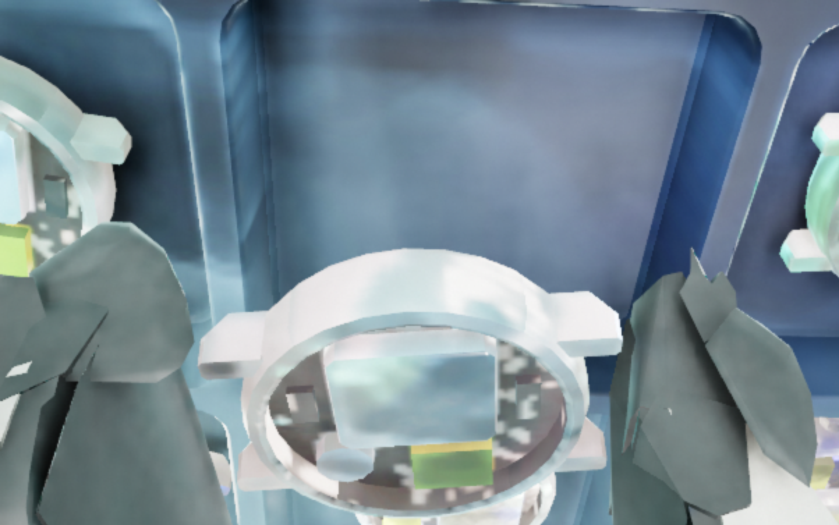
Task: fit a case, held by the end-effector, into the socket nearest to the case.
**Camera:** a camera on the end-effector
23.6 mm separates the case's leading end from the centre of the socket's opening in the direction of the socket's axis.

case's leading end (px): [415, 359]
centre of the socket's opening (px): [475, 229]
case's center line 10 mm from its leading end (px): [417, 430]
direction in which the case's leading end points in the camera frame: [-0.05, -0.70, 0.72]
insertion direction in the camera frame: [-0.04, -0.65, 0.76]
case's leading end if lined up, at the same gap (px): [489, 355]
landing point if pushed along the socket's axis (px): [412, 232]

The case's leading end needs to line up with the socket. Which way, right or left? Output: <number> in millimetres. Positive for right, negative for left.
8.4

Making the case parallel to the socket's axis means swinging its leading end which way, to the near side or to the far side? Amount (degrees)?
4 degrees to the far side

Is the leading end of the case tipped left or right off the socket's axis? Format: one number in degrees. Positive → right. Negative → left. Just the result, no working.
0
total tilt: 4 degrees
